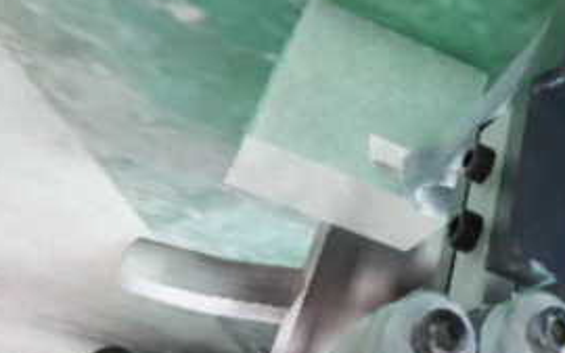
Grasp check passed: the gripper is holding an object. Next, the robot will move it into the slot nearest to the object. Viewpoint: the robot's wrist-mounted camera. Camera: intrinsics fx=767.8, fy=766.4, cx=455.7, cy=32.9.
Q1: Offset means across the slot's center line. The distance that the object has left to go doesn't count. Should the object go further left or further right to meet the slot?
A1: left

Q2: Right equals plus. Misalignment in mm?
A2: 0.9 mm

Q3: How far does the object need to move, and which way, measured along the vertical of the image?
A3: 14.8 mm toward the top

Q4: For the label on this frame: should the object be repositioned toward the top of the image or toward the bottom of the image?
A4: Top

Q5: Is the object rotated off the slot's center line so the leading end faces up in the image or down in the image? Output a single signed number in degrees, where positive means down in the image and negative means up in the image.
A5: +10

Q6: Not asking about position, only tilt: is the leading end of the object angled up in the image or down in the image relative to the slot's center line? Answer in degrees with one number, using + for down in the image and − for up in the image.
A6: +10

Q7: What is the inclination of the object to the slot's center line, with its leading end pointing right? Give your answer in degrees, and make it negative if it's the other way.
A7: -4

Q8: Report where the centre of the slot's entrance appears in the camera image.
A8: (403, 163)

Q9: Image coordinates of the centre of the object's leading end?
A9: (424, 204)

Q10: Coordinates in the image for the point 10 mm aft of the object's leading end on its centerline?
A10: (444, 185)

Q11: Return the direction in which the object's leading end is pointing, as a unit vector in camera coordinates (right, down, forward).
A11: [-0.46, 0.60, 0.65]

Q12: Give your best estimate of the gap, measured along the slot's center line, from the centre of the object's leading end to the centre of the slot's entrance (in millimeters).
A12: 13.5

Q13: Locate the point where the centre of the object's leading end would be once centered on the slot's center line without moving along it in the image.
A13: (422, 145)

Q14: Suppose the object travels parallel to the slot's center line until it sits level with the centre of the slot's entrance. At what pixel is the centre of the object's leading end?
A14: (404, 220)

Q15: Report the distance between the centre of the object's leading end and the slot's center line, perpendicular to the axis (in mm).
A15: 14.9
